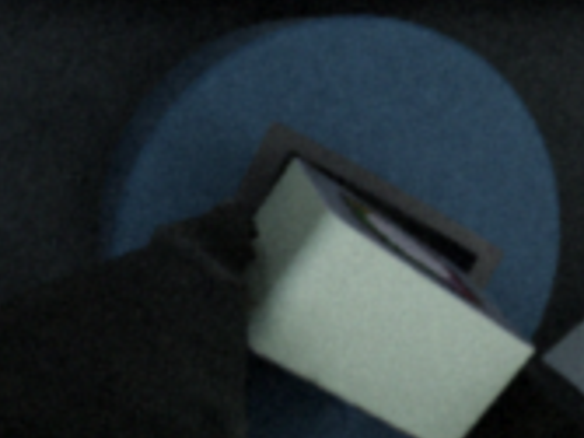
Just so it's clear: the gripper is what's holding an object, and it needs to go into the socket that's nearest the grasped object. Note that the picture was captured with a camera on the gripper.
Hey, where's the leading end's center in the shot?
x=345, y=262
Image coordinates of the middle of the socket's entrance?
x=354, y=271
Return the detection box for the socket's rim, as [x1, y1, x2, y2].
[216, 147, 480, 376]
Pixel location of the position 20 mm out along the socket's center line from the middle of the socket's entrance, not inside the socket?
x=398, y=305
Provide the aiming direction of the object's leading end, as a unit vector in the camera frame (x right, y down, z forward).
[-0.15, -0.40, 0.90]
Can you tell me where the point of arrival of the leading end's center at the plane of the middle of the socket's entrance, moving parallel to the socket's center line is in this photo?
x=338, y=257
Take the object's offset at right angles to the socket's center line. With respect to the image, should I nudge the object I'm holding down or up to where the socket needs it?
down
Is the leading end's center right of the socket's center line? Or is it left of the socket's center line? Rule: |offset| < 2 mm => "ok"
left
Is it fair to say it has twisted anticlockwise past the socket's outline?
No
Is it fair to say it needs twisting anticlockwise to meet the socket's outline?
Yes
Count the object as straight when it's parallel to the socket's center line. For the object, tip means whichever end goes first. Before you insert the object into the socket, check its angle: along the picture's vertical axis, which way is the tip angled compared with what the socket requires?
Up
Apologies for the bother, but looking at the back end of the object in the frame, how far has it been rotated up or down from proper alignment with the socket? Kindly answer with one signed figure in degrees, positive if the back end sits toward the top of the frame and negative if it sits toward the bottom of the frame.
-3°
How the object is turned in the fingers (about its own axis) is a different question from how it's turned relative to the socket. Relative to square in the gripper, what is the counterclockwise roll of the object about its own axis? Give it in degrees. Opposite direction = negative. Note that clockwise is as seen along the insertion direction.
-7
